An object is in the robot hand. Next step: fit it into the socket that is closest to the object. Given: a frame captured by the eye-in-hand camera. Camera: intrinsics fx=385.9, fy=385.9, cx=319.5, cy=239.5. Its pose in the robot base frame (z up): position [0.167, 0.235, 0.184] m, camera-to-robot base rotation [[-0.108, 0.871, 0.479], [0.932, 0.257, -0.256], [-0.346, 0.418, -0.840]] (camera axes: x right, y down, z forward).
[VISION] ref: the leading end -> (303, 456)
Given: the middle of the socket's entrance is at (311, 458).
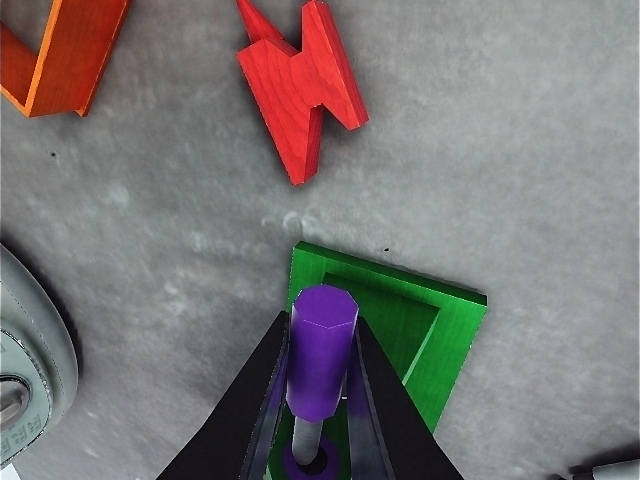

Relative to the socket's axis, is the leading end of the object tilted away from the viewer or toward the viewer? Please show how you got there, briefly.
Leading end at (303, 456)
50 mm back along its center line: (320, 344)
If it were straight, that would be at (322, 334)
The difference has a component of 9.9 px toward the viewer
At about 2.81 px/mm, that's 9.9 / 2.81 = 3.5 mm
Its rear end leans asin(3.5 / 50) = 4° that way, so its leading end points away from the viewer
Answer: away
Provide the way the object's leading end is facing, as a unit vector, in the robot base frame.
[1.00, -0.02, -0.06]
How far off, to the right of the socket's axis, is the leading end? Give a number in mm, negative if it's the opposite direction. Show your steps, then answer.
Leading end at (303, 456), socket at (311, 458)
Gap along the axis ≈ 0.8 mm
Pushed straight in, it lands at (303, 457)
Its miss has a component of 8.2 px to the left
Scale that way ≈ 3.2 px/mm
Offset = 8.2 / 3.2 = 2.6 mm
Answer: -2.6
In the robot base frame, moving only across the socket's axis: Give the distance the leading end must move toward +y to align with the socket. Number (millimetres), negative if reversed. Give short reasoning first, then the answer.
Move to the right ≈ 2.6 mm, along [0.00, 0.97, -0.23]
Move away from the viewer ≈ 0.1 mm, along [0.01, -0.23, -0.97]
y: 2.6 × 0.97 + 0.1 × -0.23 = 2.5 mm
Answer: +2.5
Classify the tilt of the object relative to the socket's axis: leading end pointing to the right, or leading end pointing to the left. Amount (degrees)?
0°
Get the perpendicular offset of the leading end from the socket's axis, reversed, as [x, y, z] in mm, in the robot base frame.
[0.0, 2.5, -0.7]
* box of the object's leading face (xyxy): [293, 445, 314, 466]
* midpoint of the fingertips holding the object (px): (321, 318)
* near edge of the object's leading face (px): (302, 466)
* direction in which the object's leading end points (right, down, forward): [-0.10, 0.84, 0.53]
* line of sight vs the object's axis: 29°
